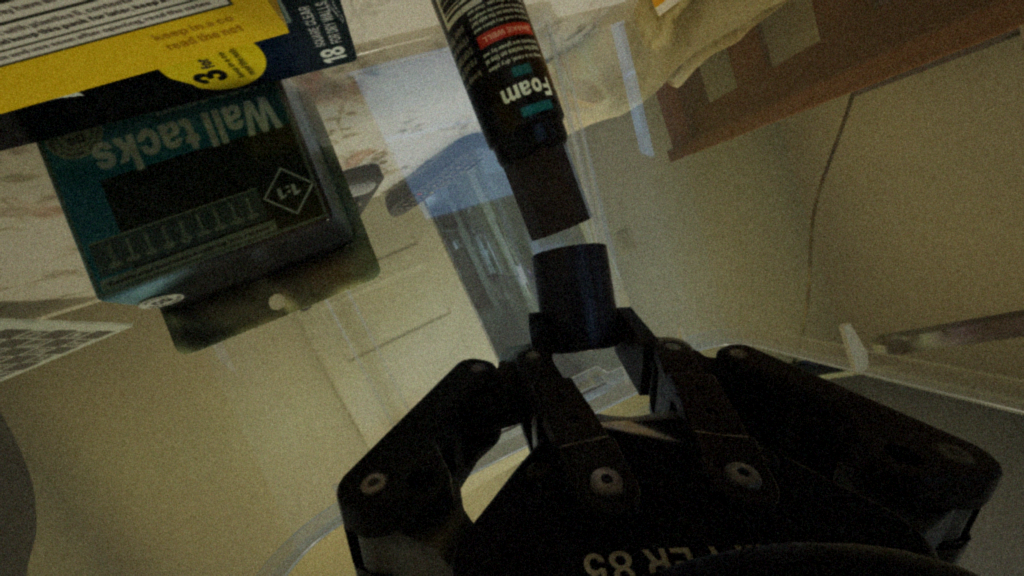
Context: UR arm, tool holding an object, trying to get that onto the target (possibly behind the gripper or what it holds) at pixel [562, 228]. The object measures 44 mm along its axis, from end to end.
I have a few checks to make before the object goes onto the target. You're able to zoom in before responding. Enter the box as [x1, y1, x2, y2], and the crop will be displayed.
[450, 190, 680, 420]
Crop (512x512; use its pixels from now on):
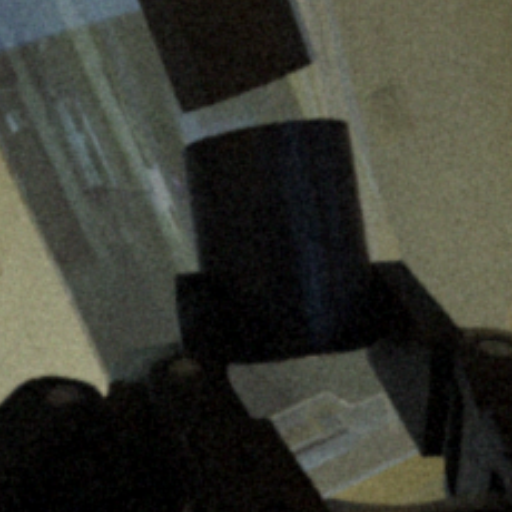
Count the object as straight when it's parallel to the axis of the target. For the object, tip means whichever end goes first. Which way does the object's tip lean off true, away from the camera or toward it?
Away
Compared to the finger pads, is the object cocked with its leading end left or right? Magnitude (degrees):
Left, 4.8°
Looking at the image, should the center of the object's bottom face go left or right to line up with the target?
Right
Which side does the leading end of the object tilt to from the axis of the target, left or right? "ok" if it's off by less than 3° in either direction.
Right
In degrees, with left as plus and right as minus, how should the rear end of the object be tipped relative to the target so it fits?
-11.7°
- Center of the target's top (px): (250, 86)
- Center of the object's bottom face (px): (263, 138)
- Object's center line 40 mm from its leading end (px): (293, 333)
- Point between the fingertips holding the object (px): (286, 313)
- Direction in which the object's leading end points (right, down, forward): [-0.14, -0.99, 0.08]
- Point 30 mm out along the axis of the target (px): (302, 223)
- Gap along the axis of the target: 11 mm
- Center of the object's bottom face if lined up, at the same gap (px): (269, 138)
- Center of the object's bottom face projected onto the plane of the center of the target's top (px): (243, 88)
